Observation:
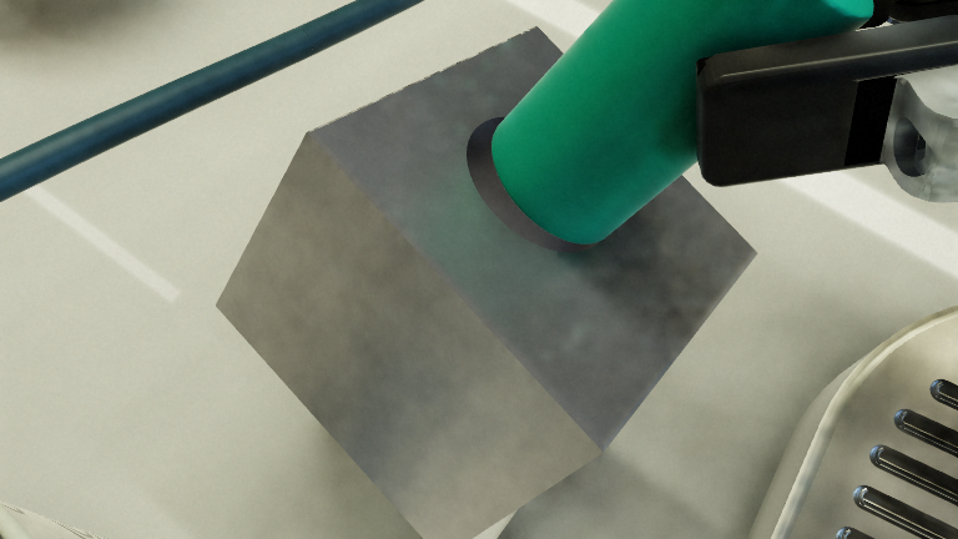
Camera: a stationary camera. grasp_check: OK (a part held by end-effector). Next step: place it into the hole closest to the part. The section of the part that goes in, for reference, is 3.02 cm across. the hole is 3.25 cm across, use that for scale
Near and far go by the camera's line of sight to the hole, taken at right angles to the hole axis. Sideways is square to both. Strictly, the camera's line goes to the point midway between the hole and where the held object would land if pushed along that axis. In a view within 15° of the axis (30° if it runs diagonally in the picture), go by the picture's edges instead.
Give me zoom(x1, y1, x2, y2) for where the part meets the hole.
zoom(310, 0, 800, 490)
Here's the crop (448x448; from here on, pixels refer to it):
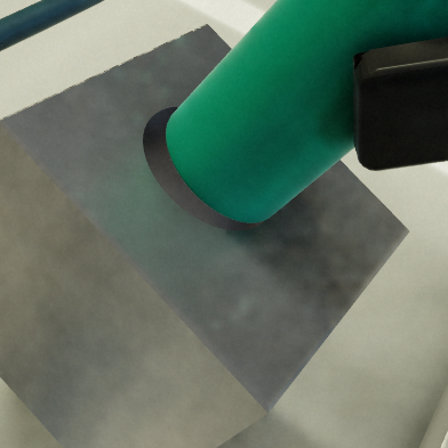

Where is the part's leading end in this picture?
(222, 164)

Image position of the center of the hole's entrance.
(210, 166)

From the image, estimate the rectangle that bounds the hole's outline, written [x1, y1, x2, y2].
[143, 106, 273, 230]

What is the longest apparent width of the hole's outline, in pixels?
152

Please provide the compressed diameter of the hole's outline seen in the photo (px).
94

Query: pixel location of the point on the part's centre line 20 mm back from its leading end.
(284, 105)

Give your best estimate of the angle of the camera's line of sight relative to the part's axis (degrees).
56

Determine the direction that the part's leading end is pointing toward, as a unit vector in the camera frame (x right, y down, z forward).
[-0.55, 0.51, 0.67]

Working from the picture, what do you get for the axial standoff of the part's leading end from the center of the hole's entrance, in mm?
1.3

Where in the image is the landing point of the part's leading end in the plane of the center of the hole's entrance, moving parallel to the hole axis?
(219, 168)

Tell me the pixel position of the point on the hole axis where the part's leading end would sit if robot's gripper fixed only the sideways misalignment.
(213, 162)

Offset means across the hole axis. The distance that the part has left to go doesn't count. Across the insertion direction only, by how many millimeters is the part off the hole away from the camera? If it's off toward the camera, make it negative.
+1.6 mm

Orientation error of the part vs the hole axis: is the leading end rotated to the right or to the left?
left

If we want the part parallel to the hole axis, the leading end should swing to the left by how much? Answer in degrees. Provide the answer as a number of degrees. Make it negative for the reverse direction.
-4
